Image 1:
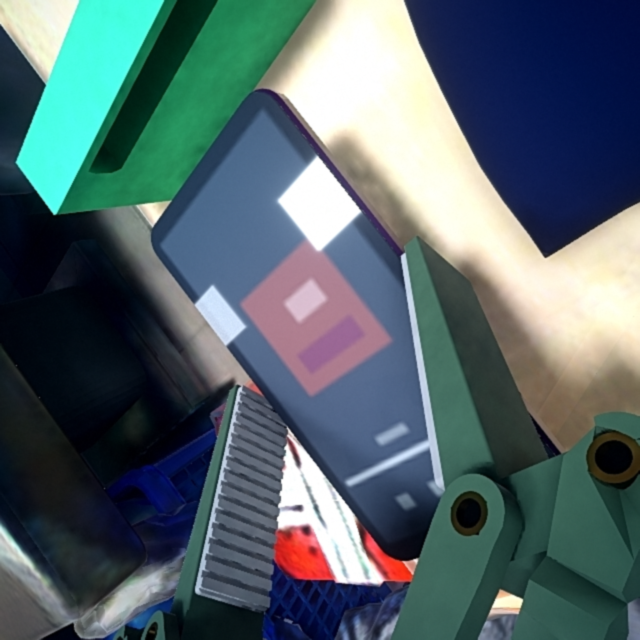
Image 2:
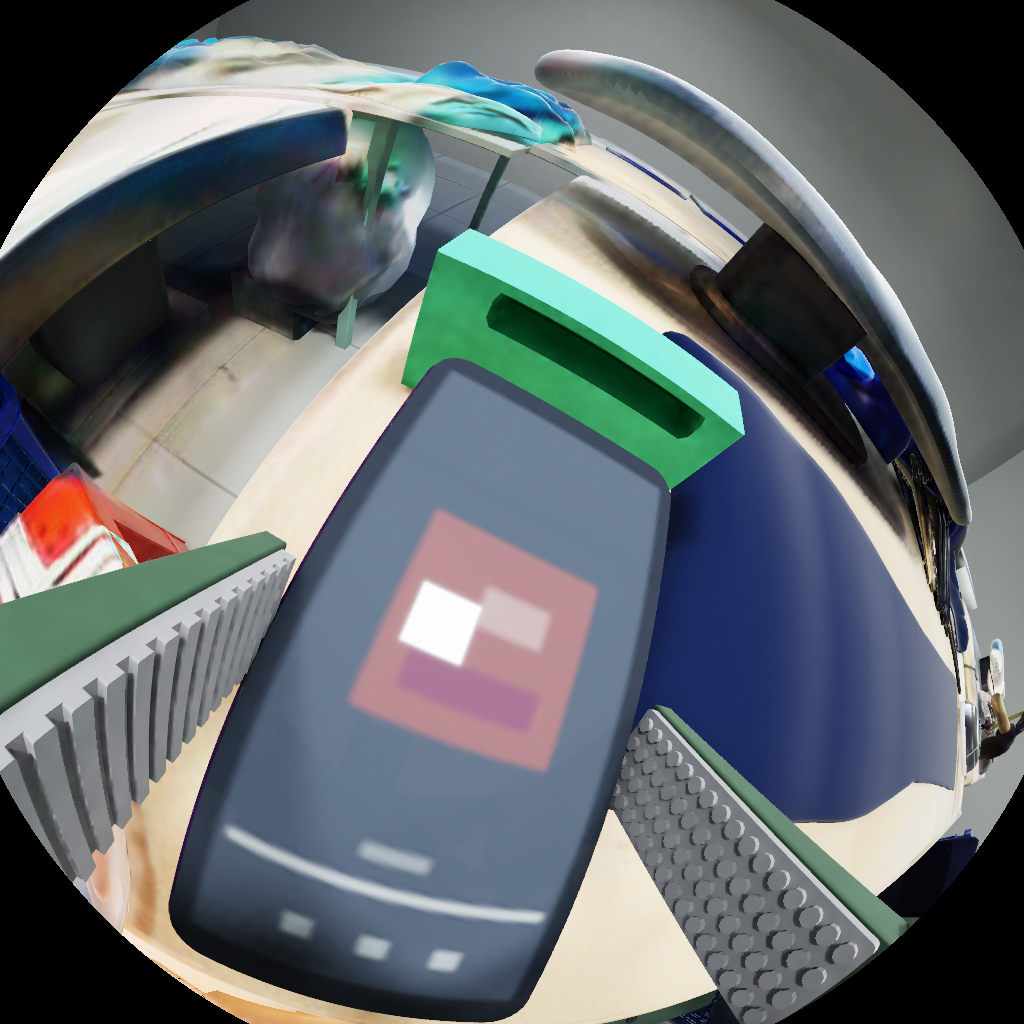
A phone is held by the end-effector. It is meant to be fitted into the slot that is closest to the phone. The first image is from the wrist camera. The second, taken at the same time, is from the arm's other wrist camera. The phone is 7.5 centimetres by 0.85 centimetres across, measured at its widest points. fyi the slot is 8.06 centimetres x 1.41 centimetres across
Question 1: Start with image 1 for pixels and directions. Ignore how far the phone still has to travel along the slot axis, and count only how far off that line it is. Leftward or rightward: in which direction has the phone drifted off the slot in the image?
Leftward
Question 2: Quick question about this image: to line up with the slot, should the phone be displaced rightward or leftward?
It should be displaced rightward.
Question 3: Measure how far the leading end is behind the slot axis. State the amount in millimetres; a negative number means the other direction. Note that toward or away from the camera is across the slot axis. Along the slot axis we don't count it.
5.5
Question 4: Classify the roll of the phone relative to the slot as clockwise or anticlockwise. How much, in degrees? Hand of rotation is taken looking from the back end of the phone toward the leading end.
Clockwise, 1 deg
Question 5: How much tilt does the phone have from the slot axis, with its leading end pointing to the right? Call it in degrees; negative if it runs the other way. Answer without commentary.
-1
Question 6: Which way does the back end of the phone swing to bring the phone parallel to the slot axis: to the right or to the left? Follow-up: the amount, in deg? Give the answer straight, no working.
Left, 1 deg
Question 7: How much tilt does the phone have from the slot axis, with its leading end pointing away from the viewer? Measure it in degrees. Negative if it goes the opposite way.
-1
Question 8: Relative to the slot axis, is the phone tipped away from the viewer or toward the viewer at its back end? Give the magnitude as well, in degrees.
Away, 1 deg
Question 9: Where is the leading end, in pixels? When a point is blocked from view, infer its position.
[199, 166]
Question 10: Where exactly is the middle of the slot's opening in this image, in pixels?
[151, 86]
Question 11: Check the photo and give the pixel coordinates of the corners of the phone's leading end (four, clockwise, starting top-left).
[249, 84], [265, 87], [161, 228], [145, 231]
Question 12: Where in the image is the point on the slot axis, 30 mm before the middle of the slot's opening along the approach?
[205, 158]
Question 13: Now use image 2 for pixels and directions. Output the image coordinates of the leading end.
[562, 420]
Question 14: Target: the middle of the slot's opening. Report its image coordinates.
[600, 368]
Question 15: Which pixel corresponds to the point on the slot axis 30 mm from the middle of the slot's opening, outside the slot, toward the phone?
[584, 428]
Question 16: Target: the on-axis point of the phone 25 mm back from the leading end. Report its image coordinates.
[538, 490]
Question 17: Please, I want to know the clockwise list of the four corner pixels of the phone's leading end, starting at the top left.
[459, 351], [665, 471], [648, 484], [451, 371]
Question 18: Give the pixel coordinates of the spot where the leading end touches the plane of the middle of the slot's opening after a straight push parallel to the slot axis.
[581, 365]
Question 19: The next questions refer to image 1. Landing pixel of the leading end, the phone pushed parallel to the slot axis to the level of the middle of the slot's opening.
[150, 100]
